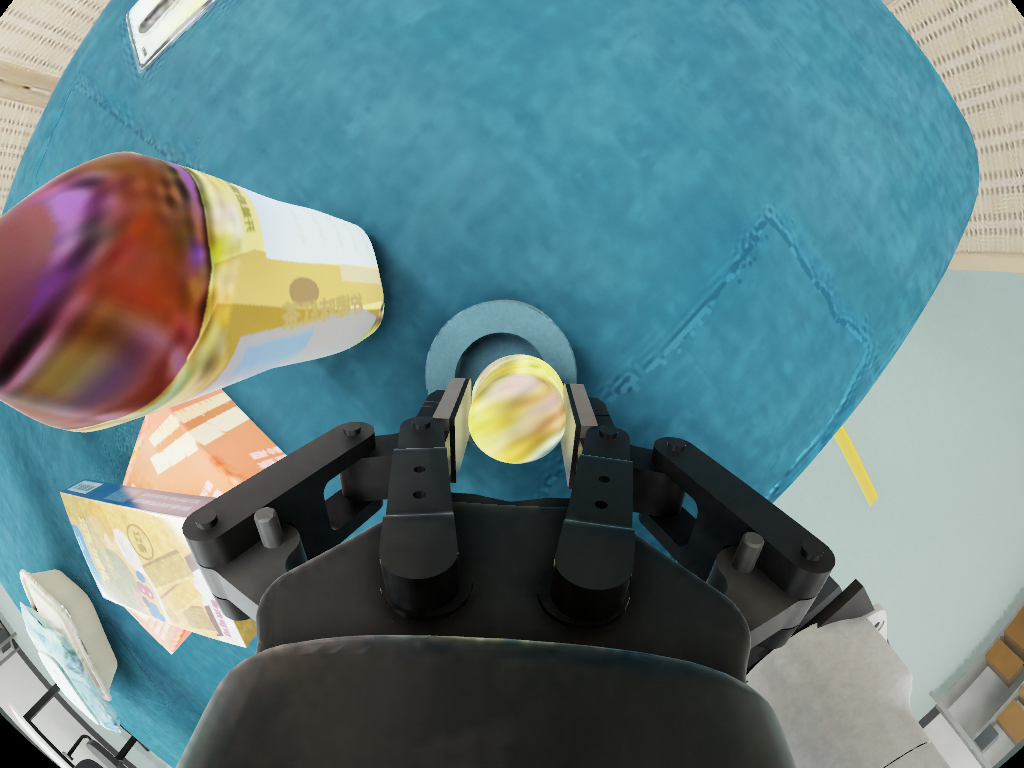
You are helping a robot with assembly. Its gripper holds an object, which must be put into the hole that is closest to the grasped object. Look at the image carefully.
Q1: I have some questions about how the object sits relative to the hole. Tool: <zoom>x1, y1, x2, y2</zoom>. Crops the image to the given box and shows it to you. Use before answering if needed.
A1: <zoom>410, 260, 630, 480</zoom>
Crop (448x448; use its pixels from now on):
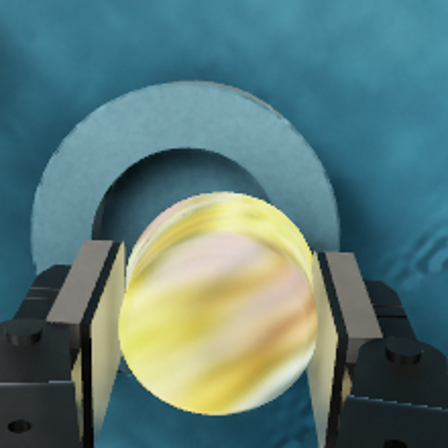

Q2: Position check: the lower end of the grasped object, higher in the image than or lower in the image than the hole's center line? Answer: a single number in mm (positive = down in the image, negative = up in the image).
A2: 3.2

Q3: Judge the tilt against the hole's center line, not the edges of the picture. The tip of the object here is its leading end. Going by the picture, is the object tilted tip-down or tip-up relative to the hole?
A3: tip-up

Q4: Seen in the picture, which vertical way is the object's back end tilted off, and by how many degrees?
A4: Down, 9.0°

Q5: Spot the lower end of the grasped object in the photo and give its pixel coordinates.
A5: (219, 279)

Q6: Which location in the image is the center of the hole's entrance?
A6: (183, 240)

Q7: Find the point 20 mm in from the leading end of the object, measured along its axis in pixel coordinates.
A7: (216, 326)

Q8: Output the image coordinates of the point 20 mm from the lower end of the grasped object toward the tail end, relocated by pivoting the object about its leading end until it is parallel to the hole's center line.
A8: (217, 308)

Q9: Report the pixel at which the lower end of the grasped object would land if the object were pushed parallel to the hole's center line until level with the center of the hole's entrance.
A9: (221, 255)

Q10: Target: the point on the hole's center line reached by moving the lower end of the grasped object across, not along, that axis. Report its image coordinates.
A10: (176, 263)
